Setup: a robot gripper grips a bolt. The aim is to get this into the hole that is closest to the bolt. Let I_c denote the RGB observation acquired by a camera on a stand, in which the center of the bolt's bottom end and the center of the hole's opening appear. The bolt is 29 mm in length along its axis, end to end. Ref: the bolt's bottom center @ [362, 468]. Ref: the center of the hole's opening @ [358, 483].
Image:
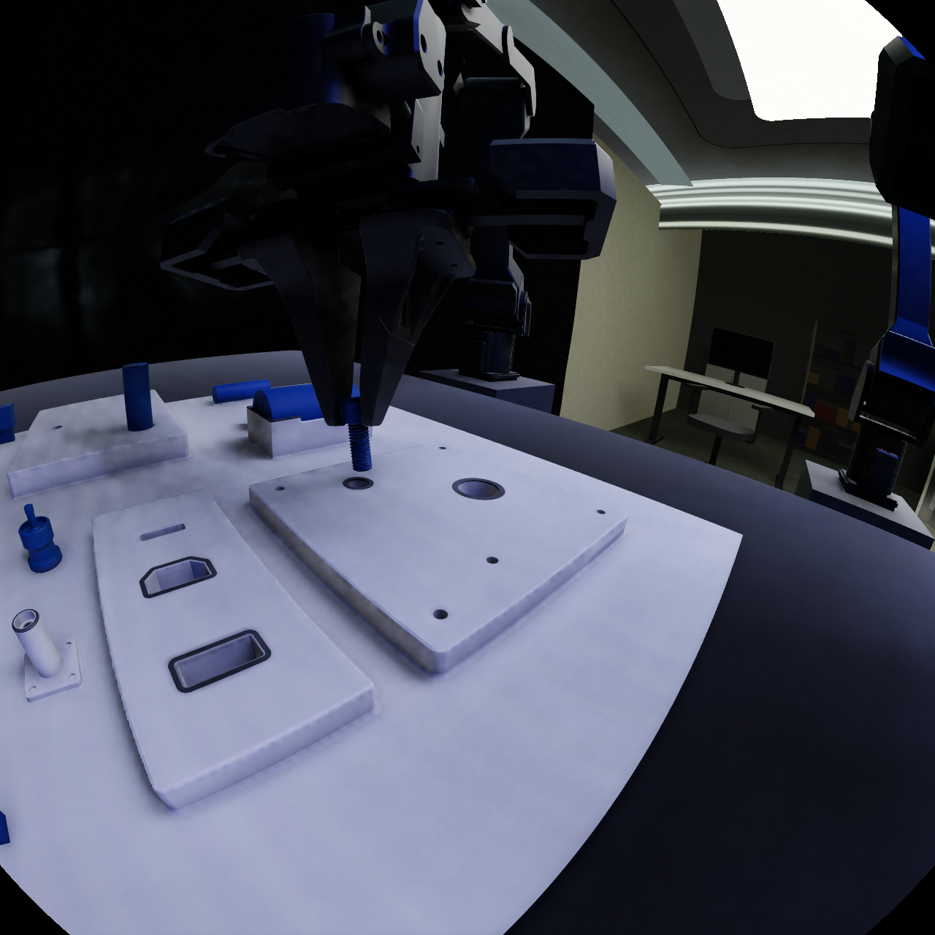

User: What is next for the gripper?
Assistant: Tilt the bolt's rear end 7° right, pivoting on its bottom. Shift the bolt 1.8 mm left and 3.3 mm to the near side. Then guide it straight in.
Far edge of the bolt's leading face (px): [362, 464]
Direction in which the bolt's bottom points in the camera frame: [0.02, 0.93, 0.37]
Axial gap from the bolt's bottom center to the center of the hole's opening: 5.1 mm
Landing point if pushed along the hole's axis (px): [362, 479]
